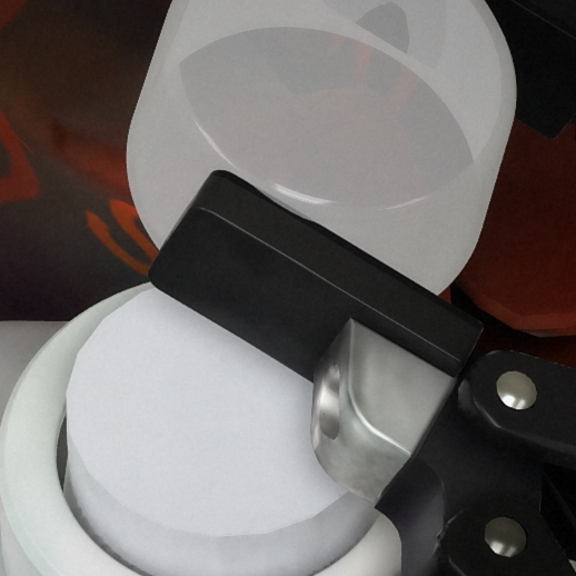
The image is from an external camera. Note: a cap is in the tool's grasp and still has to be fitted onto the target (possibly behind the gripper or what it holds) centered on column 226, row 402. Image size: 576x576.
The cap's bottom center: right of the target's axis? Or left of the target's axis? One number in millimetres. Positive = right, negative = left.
9.2

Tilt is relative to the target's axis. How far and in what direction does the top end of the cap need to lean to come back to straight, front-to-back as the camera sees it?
5° away from the camera

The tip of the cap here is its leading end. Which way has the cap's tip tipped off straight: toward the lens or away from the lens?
Away from the lens, by 5°.

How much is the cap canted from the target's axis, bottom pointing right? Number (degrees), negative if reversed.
-9

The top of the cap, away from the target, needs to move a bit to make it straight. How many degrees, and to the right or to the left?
9° to the left

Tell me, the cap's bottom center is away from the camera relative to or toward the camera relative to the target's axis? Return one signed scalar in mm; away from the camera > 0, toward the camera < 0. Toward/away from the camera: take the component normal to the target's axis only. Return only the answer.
24.3

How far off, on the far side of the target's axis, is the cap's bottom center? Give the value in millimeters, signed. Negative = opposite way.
24.3

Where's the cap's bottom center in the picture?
[306, 174]

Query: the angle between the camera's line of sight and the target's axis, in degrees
35°

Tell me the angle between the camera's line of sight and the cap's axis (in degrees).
33°

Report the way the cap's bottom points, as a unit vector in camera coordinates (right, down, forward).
[-0.15, 0.48, 0.86]

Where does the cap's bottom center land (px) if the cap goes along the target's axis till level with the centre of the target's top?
[303, 248]
